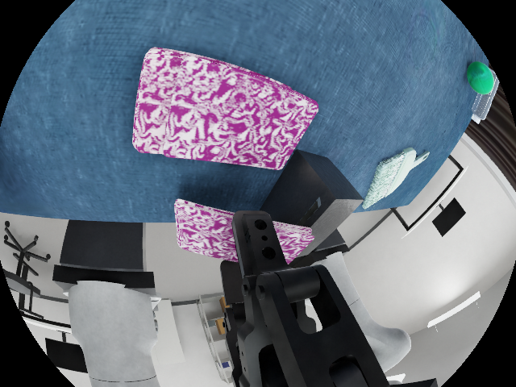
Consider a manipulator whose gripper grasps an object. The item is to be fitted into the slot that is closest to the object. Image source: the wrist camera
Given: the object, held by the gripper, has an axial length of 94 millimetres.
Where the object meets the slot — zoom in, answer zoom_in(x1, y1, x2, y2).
zoom_in(160, 130, 410, 380)
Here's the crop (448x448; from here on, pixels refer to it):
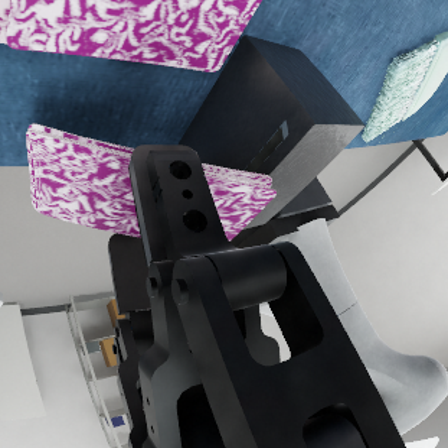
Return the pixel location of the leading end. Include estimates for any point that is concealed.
(248, 221)
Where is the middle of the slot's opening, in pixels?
(244, 176)
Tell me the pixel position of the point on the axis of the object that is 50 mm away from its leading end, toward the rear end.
(132, 201)
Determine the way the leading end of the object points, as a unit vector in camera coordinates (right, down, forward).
[0.96, 0.23, 0.15]
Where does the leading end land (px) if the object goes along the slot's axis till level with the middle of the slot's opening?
(253, 220)
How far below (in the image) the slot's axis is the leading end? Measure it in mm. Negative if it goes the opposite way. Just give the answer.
19.8
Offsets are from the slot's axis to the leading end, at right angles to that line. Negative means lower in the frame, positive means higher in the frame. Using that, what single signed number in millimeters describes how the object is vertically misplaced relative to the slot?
-19.8 mm
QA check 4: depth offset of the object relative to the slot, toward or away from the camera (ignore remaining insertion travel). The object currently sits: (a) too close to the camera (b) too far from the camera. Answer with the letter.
a
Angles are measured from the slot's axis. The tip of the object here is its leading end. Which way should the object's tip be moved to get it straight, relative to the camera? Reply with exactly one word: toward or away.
away
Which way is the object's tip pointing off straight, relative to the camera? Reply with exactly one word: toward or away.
toward
